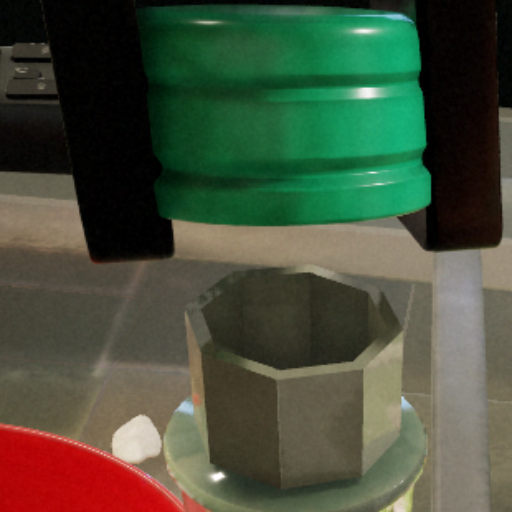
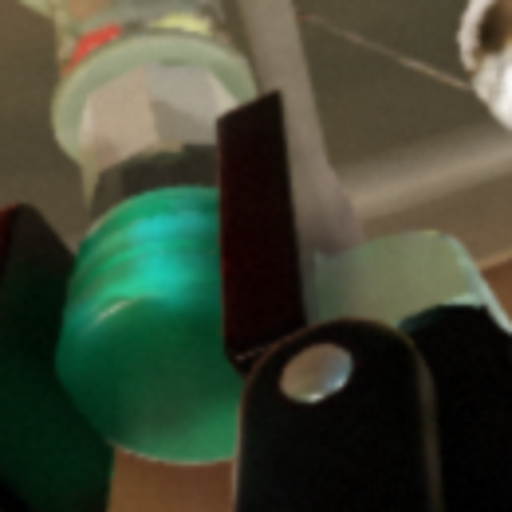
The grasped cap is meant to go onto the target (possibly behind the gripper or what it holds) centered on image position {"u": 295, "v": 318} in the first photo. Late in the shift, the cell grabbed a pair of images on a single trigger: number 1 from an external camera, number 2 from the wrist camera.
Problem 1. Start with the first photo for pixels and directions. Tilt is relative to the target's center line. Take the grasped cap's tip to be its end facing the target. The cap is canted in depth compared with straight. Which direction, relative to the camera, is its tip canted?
Toward the camera
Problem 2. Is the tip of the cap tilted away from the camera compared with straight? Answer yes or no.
no
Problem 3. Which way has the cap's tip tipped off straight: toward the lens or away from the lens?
Toward the lens, by 20°.
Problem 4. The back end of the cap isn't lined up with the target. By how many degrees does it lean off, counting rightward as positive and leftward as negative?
-4°
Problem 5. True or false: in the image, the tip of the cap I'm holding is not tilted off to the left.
True
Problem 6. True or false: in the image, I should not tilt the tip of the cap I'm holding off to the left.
False
